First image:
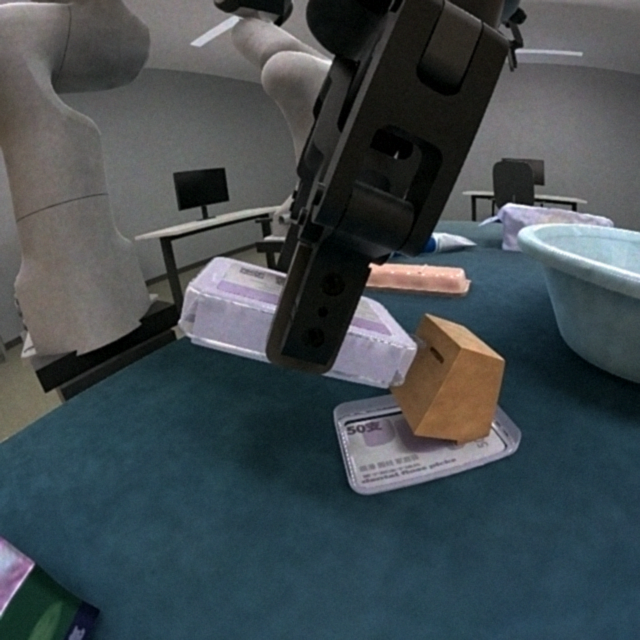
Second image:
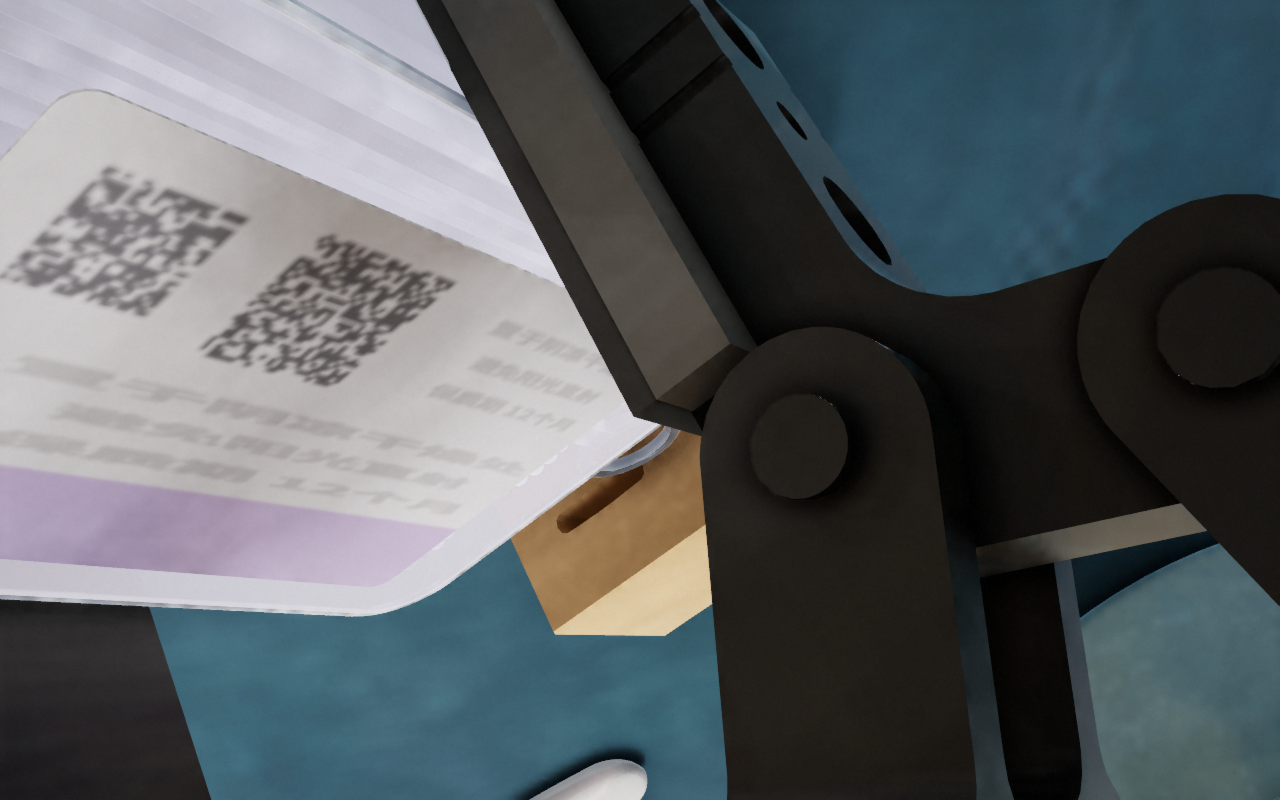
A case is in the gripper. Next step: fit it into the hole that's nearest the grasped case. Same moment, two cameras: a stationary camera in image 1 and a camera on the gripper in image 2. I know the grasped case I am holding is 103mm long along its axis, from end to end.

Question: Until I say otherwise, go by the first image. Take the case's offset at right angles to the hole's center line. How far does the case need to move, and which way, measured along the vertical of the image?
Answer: 4 mm toward the bottom
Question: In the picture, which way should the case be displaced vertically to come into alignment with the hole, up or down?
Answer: Down
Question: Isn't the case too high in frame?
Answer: Yes
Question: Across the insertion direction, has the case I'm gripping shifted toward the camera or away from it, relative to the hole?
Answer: It has shifted away from the camera.
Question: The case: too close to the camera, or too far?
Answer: Too far
